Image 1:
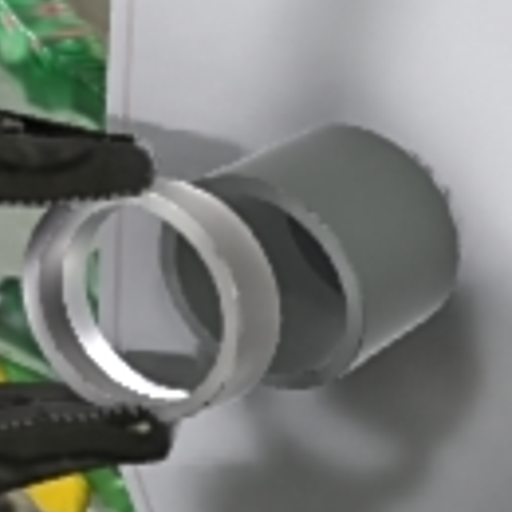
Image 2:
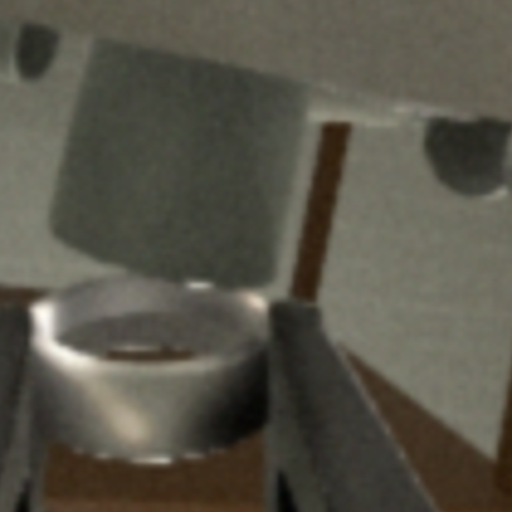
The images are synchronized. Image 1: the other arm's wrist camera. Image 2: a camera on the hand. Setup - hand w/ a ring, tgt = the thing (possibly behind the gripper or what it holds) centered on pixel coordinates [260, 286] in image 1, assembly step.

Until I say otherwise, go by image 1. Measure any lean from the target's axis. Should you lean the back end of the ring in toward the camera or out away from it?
away

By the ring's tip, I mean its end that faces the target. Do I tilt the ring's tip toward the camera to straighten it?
Yes.

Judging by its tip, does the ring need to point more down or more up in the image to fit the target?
up

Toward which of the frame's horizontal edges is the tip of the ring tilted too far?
Toward the bottom edge

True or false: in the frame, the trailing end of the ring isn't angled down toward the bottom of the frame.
True

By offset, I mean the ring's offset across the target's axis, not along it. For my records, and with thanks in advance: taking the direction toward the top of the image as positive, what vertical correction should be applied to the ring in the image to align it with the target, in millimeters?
-3 mm

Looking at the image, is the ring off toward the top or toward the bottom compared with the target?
It's off toward the top of the image.

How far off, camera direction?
7 mm too far from the camera.
